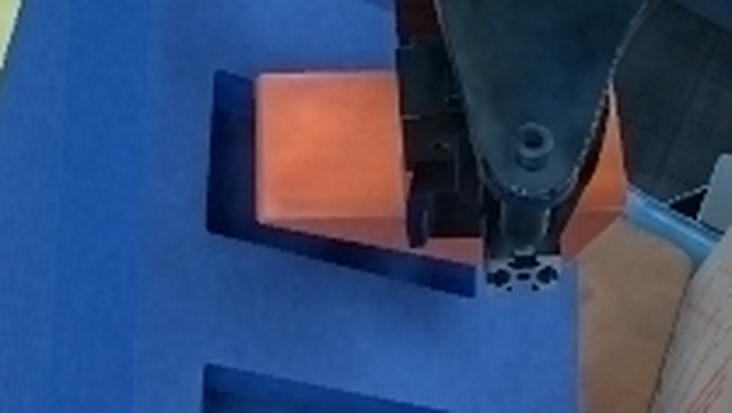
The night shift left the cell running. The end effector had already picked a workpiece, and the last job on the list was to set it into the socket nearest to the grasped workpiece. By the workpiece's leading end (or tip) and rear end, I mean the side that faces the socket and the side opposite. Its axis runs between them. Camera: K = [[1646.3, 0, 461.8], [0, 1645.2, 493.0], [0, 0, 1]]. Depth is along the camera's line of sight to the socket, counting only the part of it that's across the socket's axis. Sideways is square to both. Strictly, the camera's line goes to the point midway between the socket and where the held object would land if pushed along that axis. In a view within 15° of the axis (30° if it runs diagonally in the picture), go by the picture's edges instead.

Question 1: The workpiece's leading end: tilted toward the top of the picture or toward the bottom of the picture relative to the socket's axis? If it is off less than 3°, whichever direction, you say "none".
Down
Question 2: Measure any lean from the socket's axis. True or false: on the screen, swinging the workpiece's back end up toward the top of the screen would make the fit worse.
True
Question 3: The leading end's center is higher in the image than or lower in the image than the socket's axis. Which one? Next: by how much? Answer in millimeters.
4 mm lower
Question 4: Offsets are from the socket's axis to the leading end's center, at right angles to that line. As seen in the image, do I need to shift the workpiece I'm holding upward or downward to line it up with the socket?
upward
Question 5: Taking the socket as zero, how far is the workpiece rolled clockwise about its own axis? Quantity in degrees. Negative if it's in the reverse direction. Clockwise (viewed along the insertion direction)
0.9
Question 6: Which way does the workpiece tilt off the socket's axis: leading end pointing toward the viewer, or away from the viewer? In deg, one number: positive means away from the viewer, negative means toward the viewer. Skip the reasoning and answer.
0.8
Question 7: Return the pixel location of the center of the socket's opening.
(349, 188)
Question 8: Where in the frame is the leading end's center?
(404, 183)
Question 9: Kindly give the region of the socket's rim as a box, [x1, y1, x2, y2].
[205, 66, 475, 300]
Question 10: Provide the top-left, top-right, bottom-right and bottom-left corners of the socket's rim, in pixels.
(211, 66), (475, 152), (475, 300), (205, 231)
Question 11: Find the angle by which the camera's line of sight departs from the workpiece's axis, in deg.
42.4
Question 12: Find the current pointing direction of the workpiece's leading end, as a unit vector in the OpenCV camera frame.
[-0.47, 0.36, 0.80]
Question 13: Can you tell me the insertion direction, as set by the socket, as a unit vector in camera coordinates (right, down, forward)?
[-0.61, 0.17, 0.77]
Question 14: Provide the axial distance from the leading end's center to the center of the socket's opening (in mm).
15
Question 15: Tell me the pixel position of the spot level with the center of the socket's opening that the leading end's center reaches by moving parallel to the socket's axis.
(357, 209)
